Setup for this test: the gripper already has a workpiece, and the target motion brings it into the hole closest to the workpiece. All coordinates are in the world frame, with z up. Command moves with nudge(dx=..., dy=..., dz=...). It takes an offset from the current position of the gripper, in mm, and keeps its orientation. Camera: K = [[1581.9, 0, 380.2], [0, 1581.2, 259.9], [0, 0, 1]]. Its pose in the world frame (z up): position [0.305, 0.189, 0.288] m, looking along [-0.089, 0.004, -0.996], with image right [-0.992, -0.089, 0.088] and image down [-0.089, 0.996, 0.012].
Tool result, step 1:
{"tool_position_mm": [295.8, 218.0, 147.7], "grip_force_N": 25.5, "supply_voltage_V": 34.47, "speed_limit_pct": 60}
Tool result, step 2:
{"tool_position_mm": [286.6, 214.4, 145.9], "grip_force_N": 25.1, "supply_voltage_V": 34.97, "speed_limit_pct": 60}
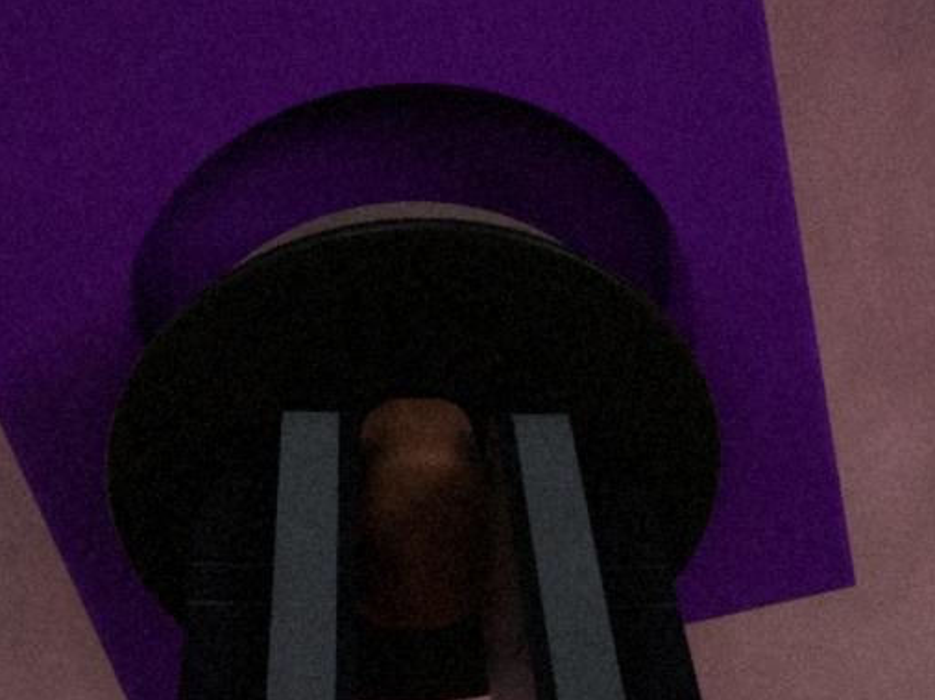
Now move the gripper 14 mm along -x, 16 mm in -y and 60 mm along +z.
nudge(dx=-14.0, dy=-16.0, dz=60.0)
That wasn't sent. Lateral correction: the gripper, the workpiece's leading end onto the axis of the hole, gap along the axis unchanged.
nudge(dx=0.3, dy=-3.9, dz=2.0)
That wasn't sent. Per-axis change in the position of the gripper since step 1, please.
[-9.2, -3.6, -1.8]
